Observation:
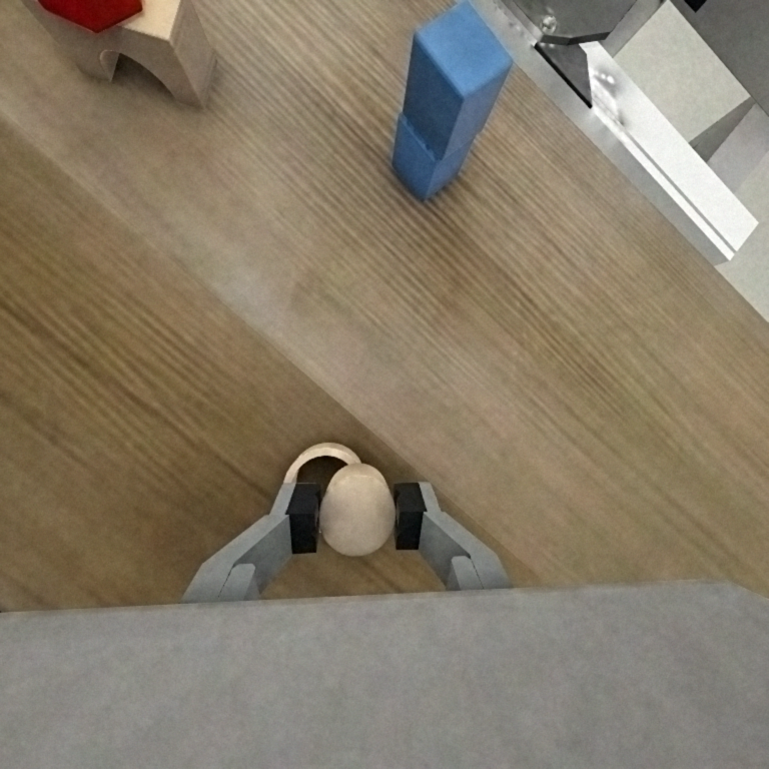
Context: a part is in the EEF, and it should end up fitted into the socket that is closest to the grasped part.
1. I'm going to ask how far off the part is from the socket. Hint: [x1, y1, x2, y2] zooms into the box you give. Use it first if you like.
[250, 390, 450, 590]
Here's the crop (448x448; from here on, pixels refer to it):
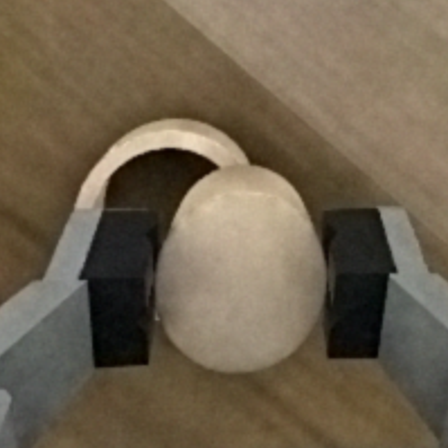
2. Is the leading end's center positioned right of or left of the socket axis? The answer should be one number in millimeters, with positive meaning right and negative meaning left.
16
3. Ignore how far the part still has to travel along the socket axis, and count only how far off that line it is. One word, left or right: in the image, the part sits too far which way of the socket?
right
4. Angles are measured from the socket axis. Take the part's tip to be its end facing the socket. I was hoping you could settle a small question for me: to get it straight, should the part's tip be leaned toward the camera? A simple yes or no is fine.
Yes
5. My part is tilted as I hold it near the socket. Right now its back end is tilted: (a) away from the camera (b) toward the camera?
b
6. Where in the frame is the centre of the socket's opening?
(167, 224)
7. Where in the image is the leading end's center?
(241, 233)
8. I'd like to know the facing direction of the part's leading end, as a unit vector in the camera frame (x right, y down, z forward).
[-0.10, 0.13, 0.99]
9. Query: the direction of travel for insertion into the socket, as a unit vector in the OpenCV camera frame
[-0.11, 0.03, 0.99]
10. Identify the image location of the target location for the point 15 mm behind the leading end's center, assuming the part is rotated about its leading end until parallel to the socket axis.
(241, 263)
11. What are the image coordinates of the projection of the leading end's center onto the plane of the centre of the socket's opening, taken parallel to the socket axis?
(241, 228)
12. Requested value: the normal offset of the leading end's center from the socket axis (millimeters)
16
